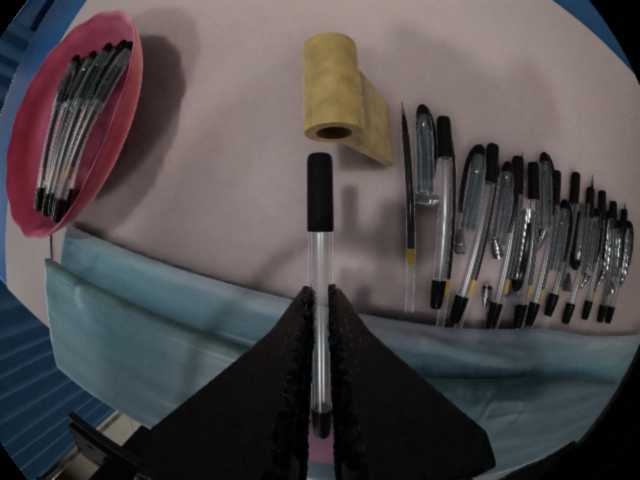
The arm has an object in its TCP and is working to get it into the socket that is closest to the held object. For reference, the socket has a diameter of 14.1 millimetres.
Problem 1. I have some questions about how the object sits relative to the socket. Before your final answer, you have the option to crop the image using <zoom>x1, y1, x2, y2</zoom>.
<zoom>240, 120, 420, 300</zoom>
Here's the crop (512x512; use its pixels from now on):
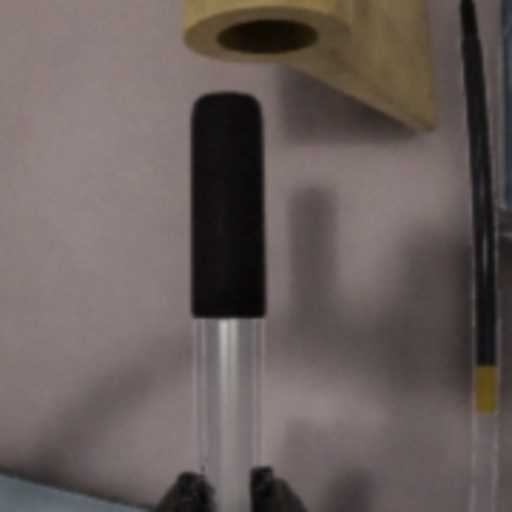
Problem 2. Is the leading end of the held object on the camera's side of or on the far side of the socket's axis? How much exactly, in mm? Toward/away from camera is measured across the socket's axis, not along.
camera's side, 2.8 mm
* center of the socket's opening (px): [267, 37]
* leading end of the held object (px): [226, 99]
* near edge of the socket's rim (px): [268, 19]
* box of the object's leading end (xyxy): [191, 90, 261, 108]
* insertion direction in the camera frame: [-0.03, -1.00, -0.05]
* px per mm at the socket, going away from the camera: 2.5
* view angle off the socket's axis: 70°
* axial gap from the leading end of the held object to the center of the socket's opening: 9.5 mm
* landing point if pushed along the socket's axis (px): [224, 32]
